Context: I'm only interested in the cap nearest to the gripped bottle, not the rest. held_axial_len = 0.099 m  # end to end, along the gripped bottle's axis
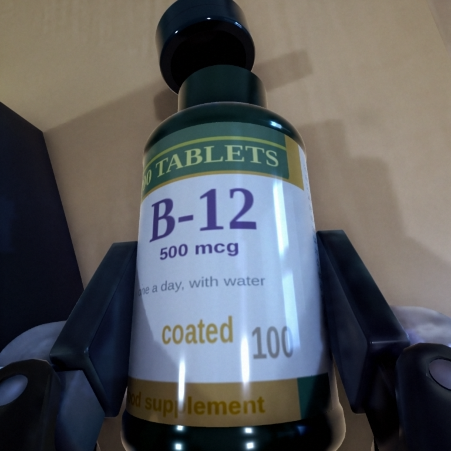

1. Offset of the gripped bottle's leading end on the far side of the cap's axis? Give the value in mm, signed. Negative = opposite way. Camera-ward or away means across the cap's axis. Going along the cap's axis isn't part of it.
-9

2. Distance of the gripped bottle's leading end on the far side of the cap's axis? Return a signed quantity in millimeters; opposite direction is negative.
-9

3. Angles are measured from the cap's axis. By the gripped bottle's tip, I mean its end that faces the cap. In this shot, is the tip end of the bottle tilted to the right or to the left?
It's tilted to the right.

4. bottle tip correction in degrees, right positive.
-10
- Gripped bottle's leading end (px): (222, 101)
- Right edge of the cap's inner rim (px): (246, 55)
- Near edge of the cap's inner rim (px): (199, 31)
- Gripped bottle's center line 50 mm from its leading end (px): (226, 237)
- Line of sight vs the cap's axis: 43 degrees
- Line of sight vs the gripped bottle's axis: 48 degrees
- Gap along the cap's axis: 27 mm
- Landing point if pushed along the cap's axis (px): (208, 46)
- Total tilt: 10 degrees
